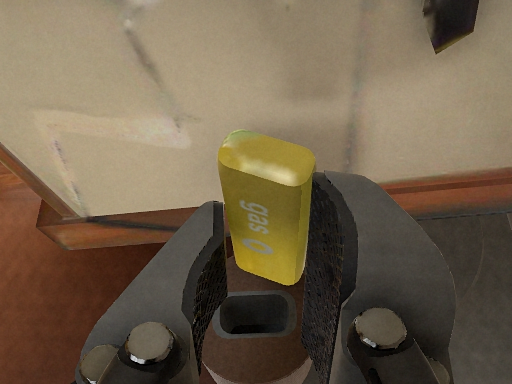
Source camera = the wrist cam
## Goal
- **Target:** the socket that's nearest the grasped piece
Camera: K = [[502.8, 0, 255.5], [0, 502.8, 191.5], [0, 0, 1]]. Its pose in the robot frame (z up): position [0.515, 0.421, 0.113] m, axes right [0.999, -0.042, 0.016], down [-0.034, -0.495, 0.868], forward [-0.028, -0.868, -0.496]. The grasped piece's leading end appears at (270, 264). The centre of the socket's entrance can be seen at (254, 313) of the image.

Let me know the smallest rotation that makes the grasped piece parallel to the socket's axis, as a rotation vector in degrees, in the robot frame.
[0, 0, 0]

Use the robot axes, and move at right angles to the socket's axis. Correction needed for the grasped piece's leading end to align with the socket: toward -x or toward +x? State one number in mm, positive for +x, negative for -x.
-6

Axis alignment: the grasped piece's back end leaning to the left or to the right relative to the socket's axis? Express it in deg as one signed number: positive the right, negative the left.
0

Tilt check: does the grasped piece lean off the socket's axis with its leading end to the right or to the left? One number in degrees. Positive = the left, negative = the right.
0

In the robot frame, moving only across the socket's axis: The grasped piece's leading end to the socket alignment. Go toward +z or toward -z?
+z

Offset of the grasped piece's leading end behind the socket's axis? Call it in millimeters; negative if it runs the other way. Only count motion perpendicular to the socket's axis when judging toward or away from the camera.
11

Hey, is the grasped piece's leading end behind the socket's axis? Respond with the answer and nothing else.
yes

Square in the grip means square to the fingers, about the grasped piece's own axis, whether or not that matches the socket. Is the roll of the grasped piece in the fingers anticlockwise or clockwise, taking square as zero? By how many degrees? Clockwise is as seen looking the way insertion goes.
clockwise, 20 degrees

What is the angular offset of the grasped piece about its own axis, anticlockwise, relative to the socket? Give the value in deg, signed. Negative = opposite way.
-23
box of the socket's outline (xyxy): [219, 294, 289, 334]
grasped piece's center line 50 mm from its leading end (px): (267, 182)
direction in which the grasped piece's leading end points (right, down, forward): [0.04, 0.50, 0.87]
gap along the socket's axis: 14 mm
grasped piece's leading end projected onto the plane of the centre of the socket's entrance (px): (270, 279)
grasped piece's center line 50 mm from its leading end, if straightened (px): (266, 182)
